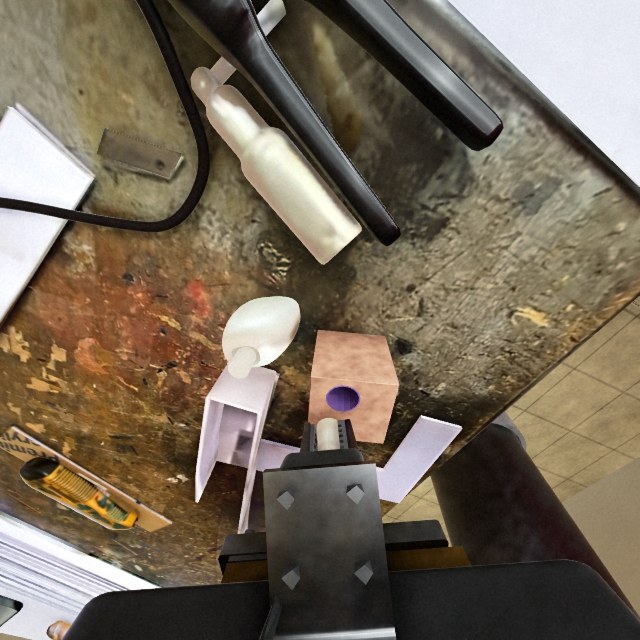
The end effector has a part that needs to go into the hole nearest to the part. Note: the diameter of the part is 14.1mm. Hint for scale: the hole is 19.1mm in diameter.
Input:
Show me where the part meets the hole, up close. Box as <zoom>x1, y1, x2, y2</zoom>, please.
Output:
<zoom>280, 370, 380, 470</zoom>
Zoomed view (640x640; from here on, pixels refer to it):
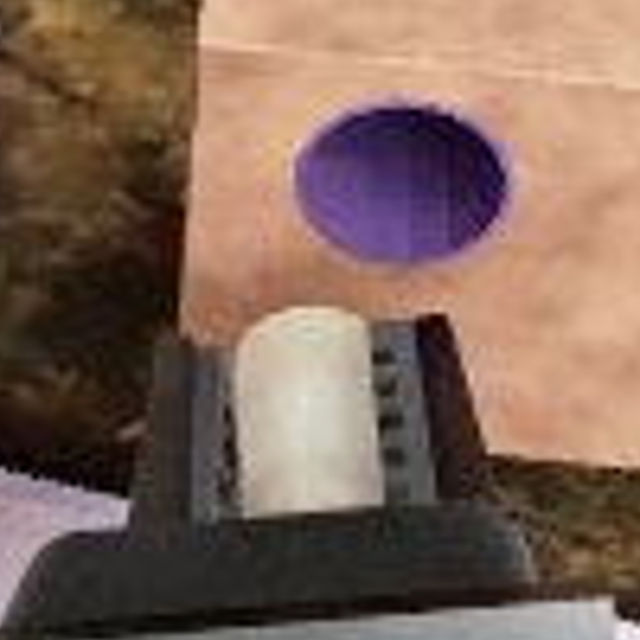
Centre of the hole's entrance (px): (403,185)
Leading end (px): (311,363)
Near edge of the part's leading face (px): (311,305)
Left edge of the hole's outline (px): (300,181)
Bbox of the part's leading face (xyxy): [234, 305, 389, 419]
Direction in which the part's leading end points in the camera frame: [0.00, -0.42, 0.91]
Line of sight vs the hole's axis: 44 deg
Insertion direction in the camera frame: [0.07, -0.46, 0.88]
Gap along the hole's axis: 11.4 mm
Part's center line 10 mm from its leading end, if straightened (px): (307,458)
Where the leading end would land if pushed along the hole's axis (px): (316,269)
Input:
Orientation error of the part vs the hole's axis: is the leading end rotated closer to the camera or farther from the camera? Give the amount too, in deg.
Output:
3 deg farther
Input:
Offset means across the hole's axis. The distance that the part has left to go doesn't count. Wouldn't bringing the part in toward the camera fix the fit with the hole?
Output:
Yes
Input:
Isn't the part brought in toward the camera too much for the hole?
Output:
No
